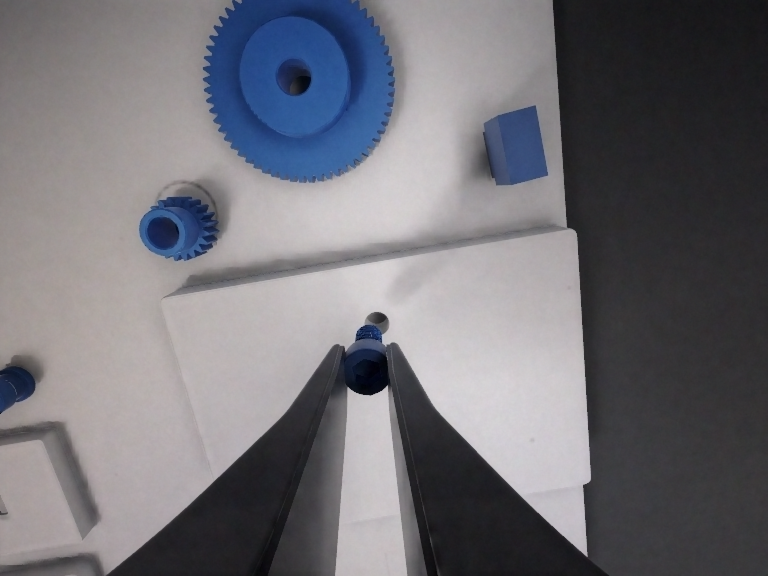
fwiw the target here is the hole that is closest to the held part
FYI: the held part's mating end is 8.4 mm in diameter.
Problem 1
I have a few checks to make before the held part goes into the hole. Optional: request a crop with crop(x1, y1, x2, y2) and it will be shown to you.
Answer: crop(300, 260, 430, 390)
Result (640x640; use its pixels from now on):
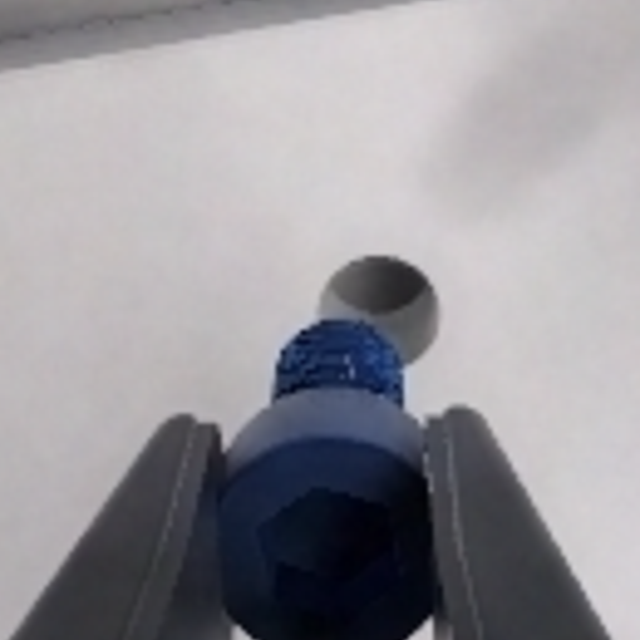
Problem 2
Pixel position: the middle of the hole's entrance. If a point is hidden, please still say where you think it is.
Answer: [379, 314]
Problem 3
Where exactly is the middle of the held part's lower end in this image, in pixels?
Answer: [338, 376]
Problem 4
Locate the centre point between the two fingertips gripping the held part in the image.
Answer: [314, 455]
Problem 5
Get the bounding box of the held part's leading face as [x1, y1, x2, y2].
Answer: [274, 315, 402, 436]
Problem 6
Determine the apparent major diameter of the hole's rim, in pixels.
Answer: 122 px
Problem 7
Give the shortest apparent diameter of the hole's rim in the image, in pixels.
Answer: 114 px
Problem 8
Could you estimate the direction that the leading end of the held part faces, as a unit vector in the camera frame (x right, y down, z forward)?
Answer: [-0.01, -0.22, 0.98]
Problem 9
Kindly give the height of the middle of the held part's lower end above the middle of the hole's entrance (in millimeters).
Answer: 19 mm
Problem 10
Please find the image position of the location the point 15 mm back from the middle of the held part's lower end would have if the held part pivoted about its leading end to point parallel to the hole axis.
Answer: [335, 466]
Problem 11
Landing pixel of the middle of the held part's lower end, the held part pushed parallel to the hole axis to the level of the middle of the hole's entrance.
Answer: [341, 286]
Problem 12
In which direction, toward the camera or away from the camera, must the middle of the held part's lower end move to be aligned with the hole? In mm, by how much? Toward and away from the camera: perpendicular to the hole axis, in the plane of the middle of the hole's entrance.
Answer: Away, 2 mm
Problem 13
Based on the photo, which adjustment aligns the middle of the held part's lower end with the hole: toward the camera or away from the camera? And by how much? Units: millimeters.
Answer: Away, 2 mm
